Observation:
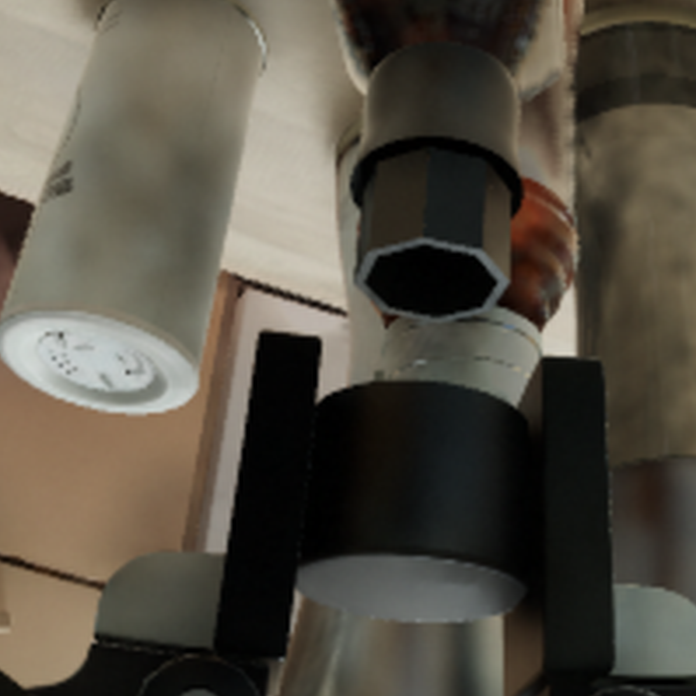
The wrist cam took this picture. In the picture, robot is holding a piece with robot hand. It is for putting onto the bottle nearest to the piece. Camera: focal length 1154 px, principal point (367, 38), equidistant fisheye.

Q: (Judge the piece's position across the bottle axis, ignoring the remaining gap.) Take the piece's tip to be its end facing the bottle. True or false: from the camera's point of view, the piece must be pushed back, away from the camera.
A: True

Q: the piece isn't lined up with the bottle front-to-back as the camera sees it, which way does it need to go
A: back, away from the camera

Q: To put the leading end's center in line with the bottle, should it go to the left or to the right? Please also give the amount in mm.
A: 0.0 mm

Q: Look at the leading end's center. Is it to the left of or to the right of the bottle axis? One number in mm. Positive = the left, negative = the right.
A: 0.0
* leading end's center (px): (419, 429)
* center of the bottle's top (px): (430, 283)
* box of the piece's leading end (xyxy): [309, 378, 530, 472]
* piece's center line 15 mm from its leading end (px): (411, 549)
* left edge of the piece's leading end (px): (308, 421)
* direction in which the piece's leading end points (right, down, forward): [0.09, -0.72, 0.69]
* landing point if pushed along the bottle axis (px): (433, 233)
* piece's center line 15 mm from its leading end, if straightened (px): (410, 548)
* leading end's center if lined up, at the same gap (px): (416, 469)
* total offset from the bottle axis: 12.0 mm
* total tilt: 1°
